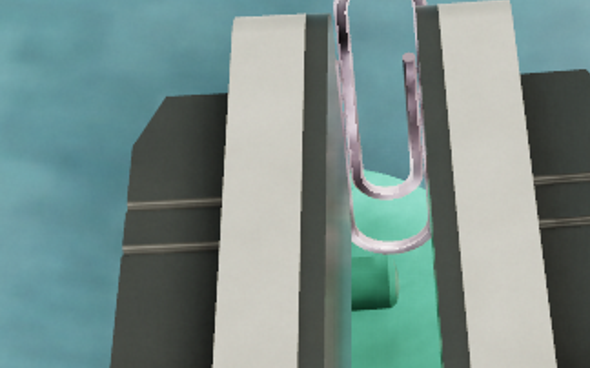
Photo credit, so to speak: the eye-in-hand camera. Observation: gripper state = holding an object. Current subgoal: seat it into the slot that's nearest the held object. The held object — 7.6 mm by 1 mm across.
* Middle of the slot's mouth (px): (322, 286)
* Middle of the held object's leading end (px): (394, 252)
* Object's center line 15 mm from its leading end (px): (382, 115)
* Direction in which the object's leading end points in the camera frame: [0.04, 0.68, 0.73]
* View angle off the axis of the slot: 42°
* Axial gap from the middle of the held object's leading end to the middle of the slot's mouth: 5.4 mm
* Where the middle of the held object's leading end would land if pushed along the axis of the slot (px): (396, 297)

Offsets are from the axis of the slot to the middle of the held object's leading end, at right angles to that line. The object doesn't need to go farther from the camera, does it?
Yes, it does.

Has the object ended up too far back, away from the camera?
No

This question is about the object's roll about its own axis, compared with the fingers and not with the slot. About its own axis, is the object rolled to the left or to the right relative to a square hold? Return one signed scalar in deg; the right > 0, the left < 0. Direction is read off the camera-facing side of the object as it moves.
1

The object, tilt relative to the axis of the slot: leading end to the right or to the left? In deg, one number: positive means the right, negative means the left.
1

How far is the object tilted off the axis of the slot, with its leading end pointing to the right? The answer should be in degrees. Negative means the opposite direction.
1

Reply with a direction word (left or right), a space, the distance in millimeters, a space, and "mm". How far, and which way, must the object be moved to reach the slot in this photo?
left 5.9 mm

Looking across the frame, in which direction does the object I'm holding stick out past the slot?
To the right.
